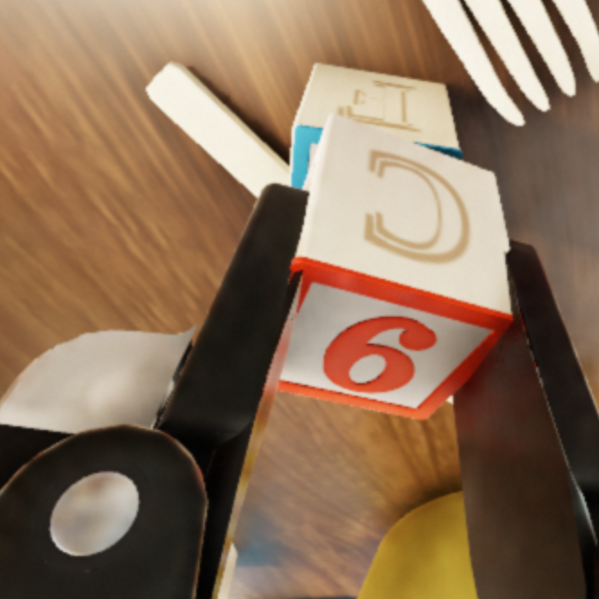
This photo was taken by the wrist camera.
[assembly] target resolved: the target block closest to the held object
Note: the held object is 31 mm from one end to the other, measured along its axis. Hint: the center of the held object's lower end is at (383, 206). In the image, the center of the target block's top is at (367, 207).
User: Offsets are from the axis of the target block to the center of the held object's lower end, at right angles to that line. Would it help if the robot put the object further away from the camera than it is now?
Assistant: Yes

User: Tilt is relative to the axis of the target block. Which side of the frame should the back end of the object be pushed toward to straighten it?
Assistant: Right

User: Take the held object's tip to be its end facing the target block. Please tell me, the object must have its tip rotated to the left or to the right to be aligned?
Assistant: To the left.

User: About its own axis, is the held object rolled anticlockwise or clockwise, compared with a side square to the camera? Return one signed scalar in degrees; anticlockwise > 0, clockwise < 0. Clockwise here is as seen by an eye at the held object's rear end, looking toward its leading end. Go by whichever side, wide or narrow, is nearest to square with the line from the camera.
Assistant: -17

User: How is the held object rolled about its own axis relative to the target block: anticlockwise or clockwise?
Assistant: clockwise

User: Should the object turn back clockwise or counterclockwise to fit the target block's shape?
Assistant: counterclockwise

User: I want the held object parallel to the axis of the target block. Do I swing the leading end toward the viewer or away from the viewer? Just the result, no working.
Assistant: away

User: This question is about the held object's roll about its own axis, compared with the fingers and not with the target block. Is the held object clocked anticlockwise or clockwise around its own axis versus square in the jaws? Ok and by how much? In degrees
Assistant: clockwise, 6 deg
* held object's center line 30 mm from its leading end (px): (369, 354)
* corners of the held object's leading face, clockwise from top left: (330, 109), (496, 171), (422, 278), (285, 236)
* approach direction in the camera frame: [0.00, -0.59, 0.81]
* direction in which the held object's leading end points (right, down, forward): [0.04, -0.69, 0.73]
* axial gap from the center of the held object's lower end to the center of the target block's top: 2 mm
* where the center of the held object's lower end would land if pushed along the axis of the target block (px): (383, 198)
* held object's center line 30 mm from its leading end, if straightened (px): (378, 337)
